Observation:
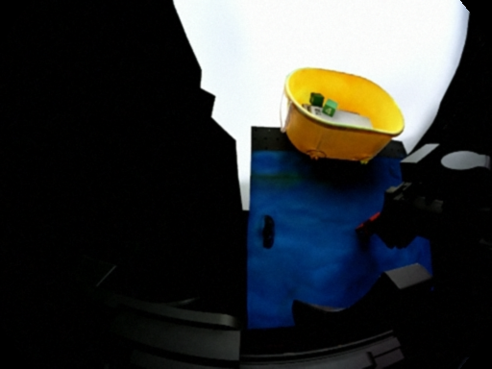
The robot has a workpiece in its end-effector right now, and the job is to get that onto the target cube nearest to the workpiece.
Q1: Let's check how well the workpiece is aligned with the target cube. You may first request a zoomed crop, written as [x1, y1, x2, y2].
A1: [320, 180, 420, 280]
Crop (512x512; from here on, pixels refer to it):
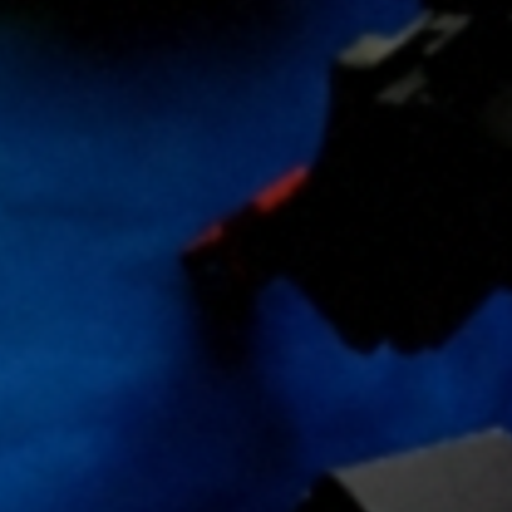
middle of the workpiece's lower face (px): [261, 240]
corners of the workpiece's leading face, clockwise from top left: [218, 225], [267, 193], [302, 254], [254, 289]
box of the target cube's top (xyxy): [211, 199, 294, 300]
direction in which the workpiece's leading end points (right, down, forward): [0.05, 0.49, 0.87]
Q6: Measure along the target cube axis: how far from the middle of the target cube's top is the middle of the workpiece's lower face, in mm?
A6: Unclear from this far: roughly 0 to 13 mm. A closer look would help.
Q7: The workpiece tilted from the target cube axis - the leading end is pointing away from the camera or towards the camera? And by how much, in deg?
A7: 2° away
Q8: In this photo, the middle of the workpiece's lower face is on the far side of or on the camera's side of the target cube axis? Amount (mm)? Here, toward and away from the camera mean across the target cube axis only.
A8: Hard to tell from this view: probably between 3.0 mm to the camera's side and 9.0 mm to the far side. I'd look again from closer, or from another side.
